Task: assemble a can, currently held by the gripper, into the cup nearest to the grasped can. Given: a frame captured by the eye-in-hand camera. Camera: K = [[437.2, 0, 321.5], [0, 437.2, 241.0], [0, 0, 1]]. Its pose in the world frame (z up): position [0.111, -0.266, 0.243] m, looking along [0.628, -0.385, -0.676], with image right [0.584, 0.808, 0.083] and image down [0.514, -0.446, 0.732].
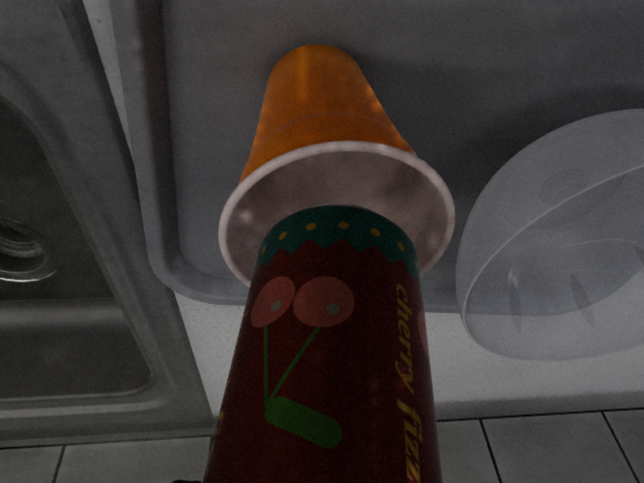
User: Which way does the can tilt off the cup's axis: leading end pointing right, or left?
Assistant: Right
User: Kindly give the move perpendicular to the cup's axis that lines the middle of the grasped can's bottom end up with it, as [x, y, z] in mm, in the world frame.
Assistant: [4.0, -2.1, 0.0]
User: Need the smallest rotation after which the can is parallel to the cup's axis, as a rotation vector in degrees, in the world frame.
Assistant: [-6, 7, 0]
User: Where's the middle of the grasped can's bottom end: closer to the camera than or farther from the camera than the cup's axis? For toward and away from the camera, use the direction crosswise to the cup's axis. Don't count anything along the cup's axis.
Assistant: Closer
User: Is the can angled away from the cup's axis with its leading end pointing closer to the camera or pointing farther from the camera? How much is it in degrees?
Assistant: 3° farther
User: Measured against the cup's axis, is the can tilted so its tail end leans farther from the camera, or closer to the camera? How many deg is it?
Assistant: 3° closer
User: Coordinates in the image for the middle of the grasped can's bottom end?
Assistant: (338, 249)
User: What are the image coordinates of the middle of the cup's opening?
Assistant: (338, 242)
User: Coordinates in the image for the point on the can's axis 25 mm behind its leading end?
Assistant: (335, 303)
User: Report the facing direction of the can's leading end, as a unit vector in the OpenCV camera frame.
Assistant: [0.08, -0.71, 0.70]
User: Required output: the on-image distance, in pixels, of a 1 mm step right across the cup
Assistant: 2.6
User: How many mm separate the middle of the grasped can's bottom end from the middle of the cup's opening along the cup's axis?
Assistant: 7.3 mm
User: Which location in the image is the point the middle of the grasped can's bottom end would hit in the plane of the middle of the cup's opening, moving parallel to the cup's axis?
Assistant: (336, 235)
